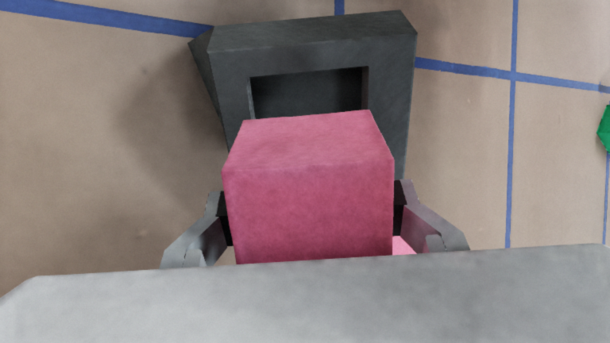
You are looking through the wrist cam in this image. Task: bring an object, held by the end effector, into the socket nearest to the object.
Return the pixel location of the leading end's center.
(309, 172)
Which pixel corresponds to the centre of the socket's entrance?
(309, 125)
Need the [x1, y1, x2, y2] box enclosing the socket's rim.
[243, 65, 368, 176]
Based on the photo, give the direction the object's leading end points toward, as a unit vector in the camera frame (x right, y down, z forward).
[-0.02, -0.42, 0.91]
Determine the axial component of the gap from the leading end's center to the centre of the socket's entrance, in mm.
35 mm
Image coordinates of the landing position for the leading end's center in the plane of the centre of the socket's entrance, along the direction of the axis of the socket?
(305, 133)
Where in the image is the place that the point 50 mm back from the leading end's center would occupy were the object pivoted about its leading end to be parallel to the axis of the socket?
(317, 250)
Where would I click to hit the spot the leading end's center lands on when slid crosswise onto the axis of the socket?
(314, 163)
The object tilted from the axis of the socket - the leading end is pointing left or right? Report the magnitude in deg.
Right, 1°
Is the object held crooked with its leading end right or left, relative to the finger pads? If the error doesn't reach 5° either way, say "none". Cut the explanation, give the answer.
none
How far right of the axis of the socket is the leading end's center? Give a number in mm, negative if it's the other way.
-3
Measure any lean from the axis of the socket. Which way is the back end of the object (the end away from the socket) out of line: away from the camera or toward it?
Toward it
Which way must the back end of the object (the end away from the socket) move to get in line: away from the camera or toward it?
Away from the camera
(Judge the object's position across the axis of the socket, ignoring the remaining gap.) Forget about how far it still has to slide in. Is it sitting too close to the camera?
No
